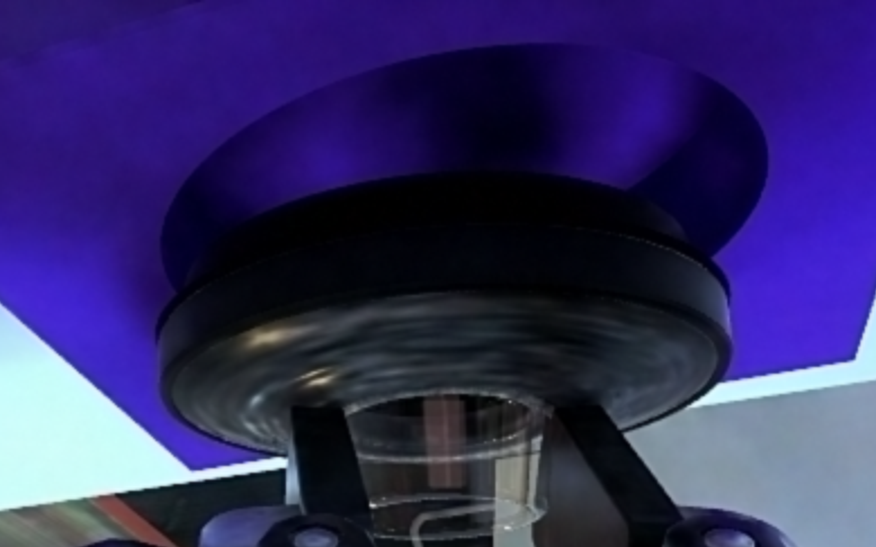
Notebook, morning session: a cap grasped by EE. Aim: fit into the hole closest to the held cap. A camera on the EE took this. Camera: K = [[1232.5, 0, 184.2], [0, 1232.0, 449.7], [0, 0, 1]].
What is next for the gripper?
Swing the cap's back end 4° to the right and 4° nearer to the camera, pivoting on its leading end. Move the cap 0.004 m to the right and 0.003 m nearer to the camera. Then guide it straight in.
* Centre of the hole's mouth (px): (451, 238)
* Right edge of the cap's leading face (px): (687, 264)
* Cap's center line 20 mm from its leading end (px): (435, 424)
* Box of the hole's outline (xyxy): [162, 44, 768, 362]
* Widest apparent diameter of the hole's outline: 614 px
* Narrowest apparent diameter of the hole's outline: 302 px
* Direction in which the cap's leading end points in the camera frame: [0.00, -0.96, 0.27]
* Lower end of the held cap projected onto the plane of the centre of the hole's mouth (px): (423, 254)
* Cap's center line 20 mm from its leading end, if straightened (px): (444, 419)
